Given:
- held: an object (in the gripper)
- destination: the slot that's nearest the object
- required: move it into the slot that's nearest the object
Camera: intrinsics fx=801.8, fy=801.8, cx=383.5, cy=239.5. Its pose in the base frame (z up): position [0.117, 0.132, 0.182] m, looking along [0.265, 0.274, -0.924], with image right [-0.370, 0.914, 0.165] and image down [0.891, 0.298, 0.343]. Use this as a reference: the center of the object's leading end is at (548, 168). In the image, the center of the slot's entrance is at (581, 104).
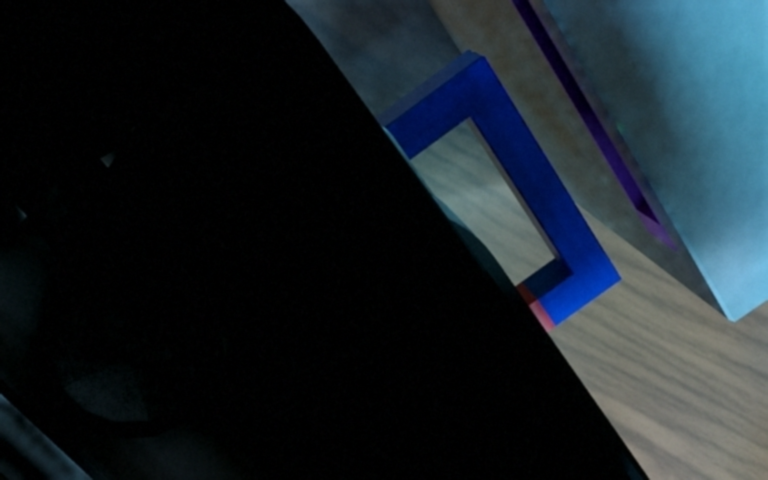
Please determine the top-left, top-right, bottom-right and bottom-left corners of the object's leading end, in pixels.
(468, 48), (483, 54), (622, 279), (602, 262)
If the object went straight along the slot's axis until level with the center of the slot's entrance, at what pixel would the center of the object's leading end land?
(597, 134)
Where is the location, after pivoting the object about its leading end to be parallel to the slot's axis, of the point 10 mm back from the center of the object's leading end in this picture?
(493, 208)
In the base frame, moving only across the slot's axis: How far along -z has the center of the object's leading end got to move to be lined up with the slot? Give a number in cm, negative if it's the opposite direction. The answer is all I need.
-0.1
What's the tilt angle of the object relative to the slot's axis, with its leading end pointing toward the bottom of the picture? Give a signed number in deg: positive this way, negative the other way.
0
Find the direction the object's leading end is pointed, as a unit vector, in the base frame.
[-0.83, 0.55, -0.02]
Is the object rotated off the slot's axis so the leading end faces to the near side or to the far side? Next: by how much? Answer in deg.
Far side, 1°
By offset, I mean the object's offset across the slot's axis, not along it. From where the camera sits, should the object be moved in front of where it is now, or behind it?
in front
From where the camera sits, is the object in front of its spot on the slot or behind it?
behind
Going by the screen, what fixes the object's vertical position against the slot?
Bring it higher
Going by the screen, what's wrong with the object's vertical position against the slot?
It's low
